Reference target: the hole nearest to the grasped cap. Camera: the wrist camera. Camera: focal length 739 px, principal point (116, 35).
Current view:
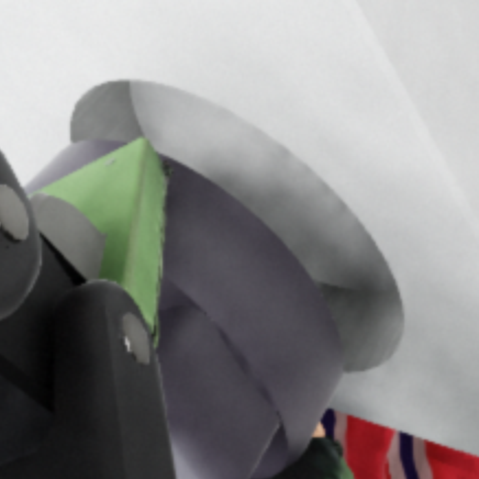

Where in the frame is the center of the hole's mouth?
(214, 232)

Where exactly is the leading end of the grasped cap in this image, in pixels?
(180, 274)

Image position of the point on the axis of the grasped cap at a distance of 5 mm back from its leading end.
(164, 295)

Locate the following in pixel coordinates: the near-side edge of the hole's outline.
(282, 144)

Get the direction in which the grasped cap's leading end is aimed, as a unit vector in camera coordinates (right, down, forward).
[0.60, -0.53, 0.60]

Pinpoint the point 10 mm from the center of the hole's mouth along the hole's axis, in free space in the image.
(180, 277)

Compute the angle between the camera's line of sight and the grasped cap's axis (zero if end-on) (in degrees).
63°

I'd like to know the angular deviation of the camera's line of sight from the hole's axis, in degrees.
63°

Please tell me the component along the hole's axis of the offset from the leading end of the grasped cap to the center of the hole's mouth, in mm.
3.1 mm

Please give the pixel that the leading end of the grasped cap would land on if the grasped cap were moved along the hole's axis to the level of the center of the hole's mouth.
(190, 262)

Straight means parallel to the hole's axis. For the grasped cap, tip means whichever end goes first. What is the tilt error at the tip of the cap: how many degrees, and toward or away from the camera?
4° away from the camera

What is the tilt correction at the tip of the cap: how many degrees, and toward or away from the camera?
4° toward the camera

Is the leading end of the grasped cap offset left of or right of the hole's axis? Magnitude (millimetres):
left, 0.2 mm

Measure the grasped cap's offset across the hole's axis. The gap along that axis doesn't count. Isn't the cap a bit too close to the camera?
No

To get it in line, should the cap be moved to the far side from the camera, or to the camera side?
To the camera side, 15.4 mm.
